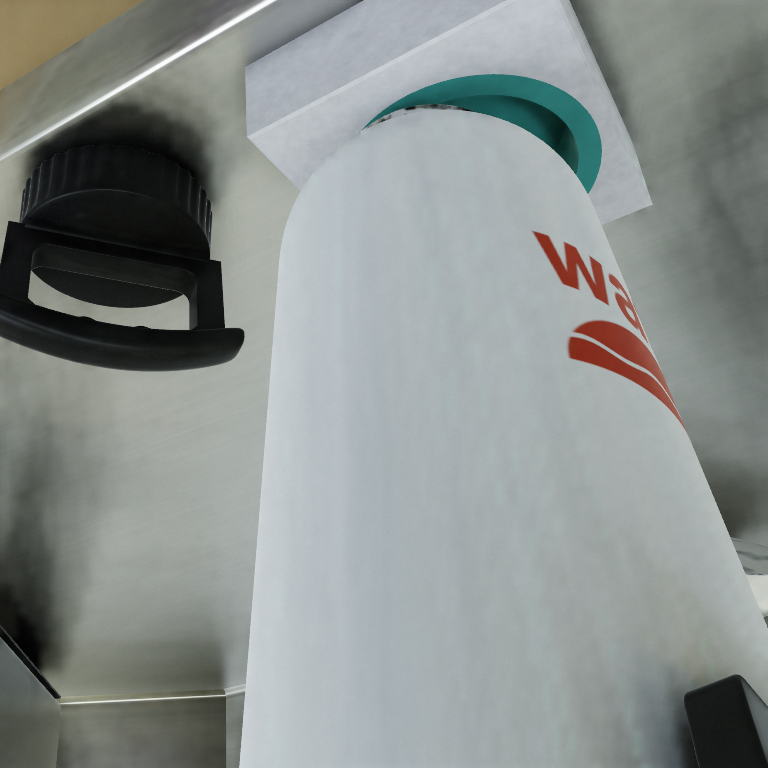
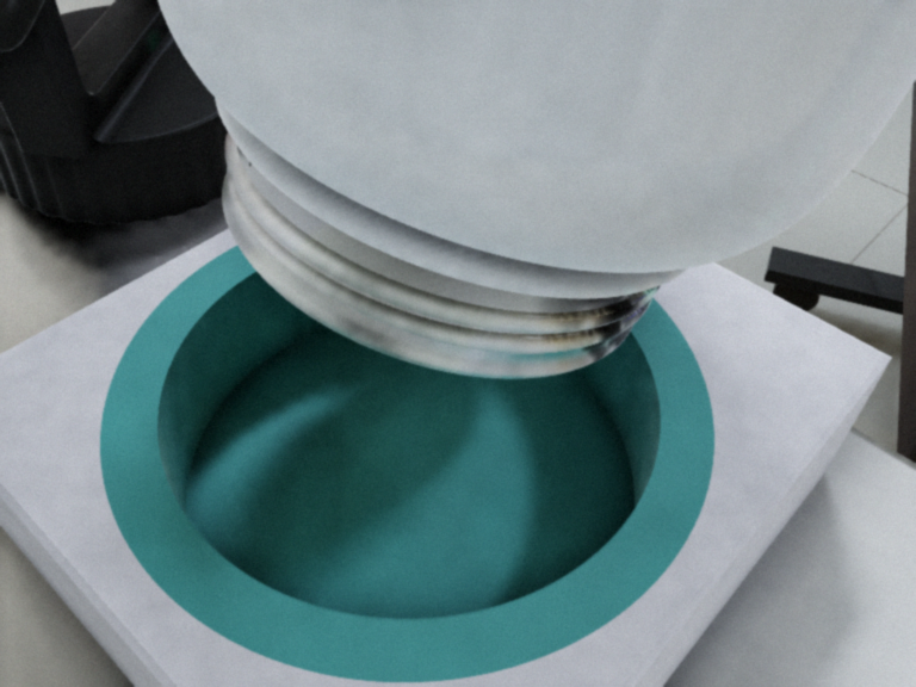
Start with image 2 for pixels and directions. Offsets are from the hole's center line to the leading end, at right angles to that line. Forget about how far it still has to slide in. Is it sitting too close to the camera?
No

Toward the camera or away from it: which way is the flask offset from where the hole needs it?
Away

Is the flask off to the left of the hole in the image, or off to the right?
It's off to the right.

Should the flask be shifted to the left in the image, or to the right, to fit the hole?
It should be shifted to the left.

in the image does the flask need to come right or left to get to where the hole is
left

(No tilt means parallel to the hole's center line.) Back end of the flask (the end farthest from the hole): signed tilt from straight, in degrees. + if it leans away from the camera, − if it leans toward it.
8°

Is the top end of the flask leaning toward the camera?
No

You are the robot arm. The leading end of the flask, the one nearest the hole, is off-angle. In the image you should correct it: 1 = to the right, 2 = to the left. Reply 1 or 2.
1

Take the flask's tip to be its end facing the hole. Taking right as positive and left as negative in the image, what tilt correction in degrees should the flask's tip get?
16°

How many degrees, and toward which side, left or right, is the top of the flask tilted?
16 degrees, right
